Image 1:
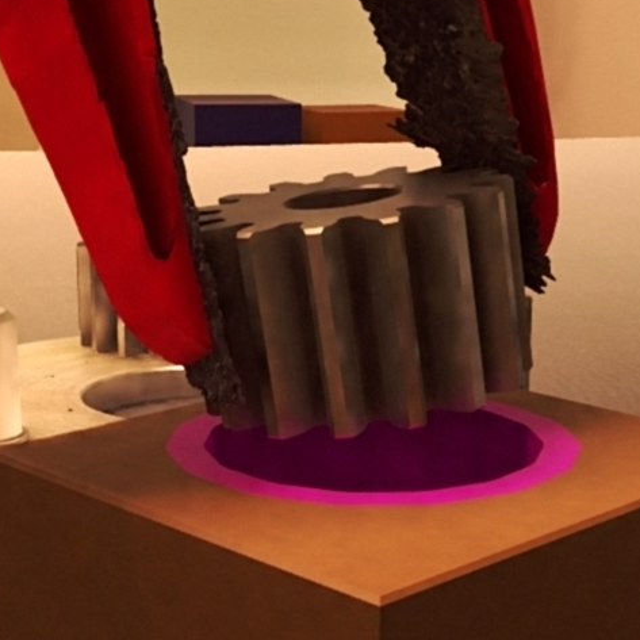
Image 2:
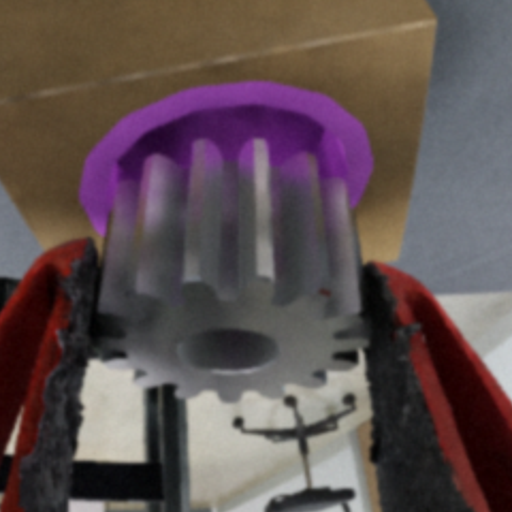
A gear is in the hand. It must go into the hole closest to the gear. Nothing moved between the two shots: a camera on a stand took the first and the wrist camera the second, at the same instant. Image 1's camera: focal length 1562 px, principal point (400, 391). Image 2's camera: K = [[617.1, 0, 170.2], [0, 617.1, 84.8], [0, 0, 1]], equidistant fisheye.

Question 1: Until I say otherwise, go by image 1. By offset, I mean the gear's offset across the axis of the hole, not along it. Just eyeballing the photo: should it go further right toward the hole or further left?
It should go further right.
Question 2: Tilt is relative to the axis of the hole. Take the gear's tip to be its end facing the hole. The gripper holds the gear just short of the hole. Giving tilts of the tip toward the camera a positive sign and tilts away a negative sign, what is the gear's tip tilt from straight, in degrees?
-2°
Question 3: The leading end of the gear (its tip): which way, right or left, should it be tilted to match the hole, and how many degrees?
Left, 8°
